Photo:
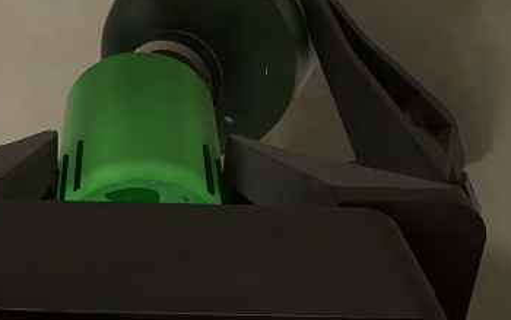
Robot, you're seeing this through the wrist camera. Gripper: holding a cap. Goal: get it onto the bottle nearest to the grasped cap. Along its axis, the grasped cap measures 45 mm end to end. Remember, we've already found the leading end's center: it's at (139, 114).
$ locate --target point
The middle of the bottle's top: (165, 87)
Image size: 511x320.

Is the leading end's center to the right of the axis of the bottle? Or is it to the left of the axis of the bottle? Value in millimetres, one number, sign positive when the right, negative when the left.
0.1
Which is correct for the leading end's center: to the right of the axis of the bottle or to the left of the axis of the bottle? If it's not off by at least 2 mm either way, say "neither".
neither
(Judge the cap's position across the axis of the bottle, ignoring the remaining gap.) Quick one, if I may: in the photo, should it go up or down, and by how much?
Up, 0.8 mm
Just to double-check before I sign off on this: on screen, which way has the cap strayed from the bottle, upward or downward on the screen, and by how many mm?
Downward, 0.8 mm
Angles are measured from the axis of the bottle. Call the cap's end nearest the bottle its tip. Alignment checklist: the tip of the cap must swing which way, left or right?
right
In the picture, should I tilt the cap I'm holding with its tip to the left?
No
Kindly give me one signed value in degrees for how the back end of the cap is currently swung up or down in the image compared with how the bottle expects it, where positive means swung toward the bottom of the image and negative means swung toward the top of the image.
+16°
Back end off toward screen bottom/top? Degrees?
Toward screen bottom, 16°
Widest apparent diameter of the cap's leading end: 149 px
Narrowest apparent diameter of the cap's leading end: 121 px
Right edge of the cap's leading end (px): (213, 108)
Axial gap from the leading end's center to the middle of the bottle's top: 20.1 mm
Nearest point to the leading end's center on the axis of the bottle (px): (138, 111)
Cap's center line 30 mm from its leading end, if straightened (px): (90, 158)
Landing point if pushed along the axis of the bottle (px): (165, 90)
